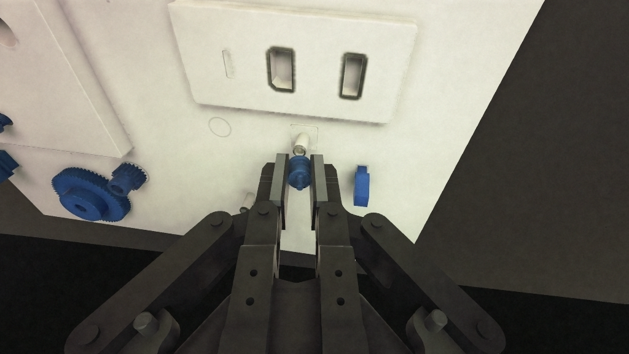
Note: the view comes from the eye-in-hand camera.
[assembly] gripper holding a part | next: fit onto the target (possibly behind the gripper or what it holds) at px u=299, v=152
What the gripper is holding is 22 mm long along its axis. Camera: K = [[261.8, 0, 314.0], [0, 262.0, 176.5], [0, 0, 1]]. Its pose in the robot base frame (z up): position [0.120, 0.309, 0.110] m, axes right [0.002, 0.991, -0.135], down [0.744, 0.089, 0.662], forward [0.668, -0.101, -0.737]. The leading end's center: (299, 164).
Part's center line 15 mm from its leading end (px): (299, 180)
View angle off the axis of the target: 38°
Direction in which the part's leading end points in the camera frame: [-0.04, -0.63, 0.78]
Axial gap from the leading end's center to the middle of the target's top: 7 mm
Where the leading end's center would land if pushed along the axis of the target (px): (301, 156)
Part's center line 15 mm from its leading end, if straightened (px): (294, 181)
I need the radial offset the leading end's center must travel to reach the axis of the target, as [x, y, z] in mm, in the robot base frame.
[-3.5, -1.5, 0.0]
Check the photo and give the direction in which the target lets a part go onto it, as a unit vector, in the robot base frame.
[0.00, 0.00, -1.00]
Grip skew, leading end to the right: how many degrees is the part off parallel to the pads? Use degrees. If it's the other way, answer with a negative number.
0
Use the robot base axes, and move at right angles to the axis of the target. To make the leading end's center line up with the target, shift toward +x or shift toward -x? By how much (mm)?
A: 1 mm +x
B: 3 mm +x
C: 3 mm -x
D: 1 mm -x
C
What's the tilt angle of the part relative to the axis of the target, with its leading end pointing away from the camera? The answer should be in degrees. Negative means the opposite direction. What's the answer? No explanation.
+6
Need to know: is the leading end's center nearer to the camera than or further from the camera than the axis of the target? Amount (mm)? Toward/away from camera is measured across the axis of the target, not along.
Further, 3 mm
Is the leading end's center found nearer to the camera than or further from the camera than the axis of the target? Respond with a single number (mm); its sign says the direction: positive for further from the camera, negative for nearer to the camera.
+3
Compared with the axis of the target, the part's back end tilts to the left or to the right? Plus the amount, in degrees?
Right, 9°
